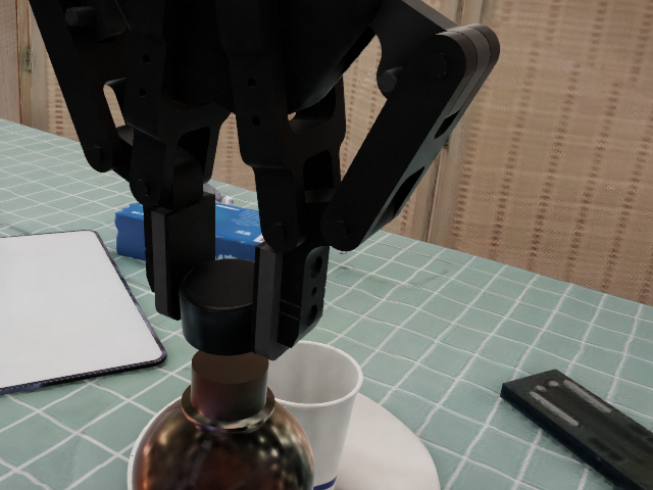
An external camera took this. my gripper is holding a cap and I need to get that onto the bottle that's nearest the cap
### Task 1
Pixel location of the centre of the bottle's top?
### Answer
[230, 361]
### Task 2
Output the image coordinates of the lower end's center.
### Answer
[231, 325]
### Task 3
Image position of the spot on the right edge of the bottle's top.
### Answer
[269, 362]
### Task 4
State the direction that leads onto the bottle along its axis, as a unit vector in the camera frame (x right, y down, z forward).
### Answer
[-0.09, 0.92, 0.38]
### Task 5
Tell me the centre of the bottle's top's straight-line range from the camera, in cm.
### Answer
23.1 cm
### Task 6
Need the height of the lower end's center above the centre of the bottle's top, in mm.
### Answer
13.8 mm
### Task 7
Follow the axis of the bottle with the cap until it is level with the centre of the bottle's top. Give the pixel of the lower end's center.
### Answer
[229, 362]
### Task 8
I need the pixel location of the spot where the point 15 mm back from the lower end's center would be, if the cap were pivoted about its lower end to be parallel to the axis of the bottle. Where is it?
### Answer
[233, 282]
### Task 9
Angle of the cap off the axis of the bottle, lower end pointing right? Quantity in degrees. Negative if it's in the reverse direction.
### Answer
5
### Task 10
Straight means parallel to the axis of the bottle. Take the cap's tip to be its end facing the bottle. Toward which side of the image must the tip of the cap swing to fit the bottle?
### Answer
Left
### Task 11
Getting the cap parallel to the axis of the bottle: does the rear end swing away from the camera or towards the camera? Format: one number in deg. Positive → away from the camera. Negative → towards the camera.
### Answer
8
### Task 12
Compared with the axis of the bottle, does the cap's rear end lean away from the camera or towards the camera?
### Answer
Towards
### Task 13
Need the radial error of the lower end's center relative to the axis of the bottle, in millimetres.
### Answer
0.4 mm
